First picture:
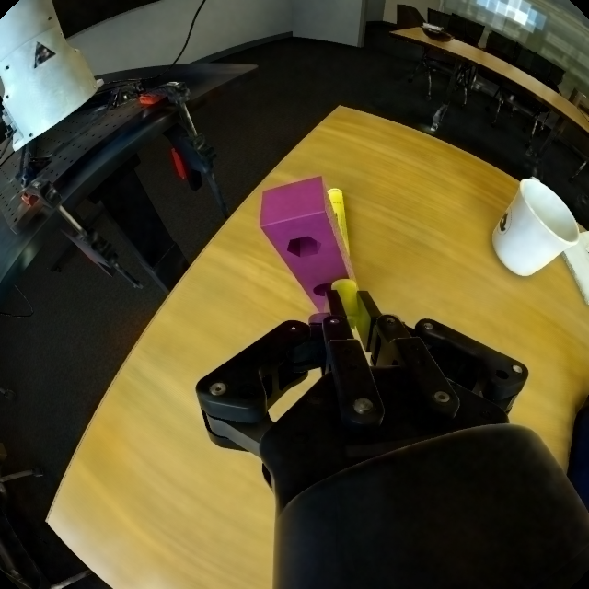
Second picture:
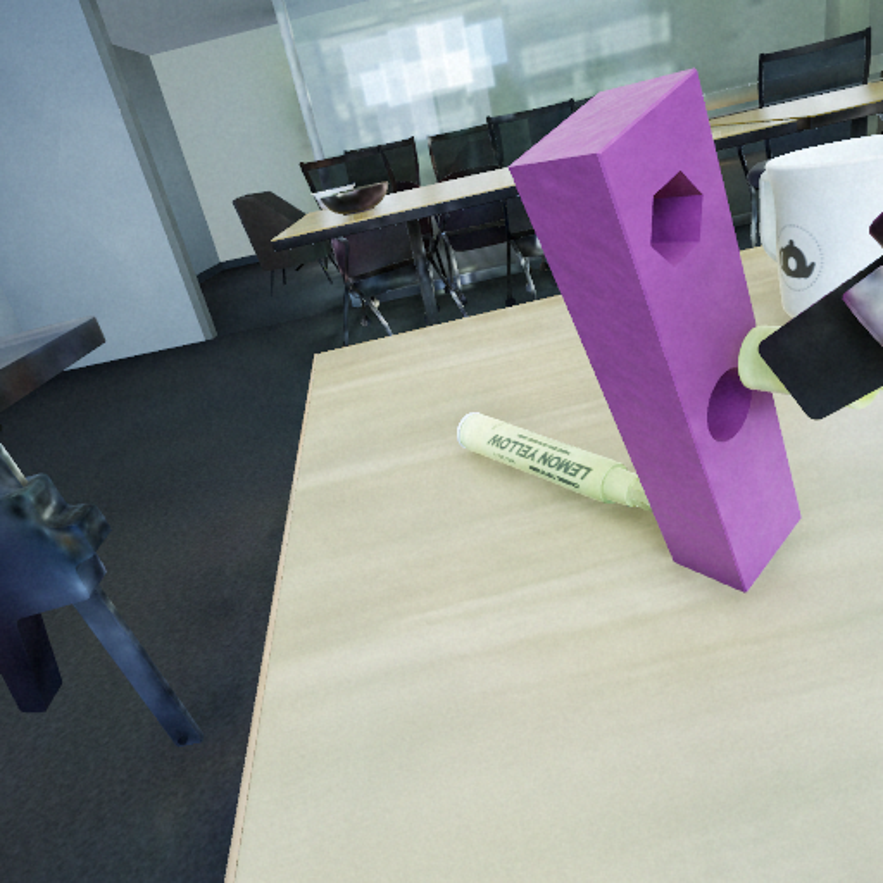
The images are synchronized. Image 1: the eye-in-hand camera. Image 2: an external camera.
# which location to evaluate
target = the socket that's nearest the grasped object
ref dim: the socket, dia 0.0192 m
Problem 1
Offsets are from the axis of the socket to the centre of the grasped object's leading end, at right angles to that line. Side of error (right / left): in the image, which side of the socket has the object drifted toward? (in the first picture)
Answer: Right
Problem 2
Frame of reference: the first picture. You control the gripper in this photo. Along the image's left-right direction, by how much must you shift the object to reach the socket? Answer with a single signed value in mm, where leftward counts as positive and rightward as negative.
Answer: +11.2 mm
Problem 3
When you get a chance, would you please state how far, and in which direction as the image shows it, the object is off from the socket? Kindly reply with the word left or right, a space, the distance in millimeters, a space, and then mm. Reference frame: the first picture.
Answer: right 11.2 mm
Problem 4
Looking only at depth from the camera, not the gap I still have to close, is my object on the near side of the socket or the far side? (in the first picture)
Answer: It's on the near side.
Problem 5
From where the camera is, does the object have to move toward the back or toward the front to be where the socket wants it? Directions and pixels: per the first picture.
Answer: back
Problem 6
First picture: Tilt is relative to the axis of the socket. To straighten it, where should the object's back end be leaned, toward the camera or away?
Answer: It should be leaned away from the camera.
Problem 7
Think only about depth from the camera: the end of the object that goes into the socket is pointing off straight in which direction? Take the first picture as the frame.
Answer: Away from the camera
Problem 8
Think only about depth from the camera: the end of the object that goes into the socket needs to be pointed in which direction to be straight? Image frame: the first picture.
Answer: Toward the camera
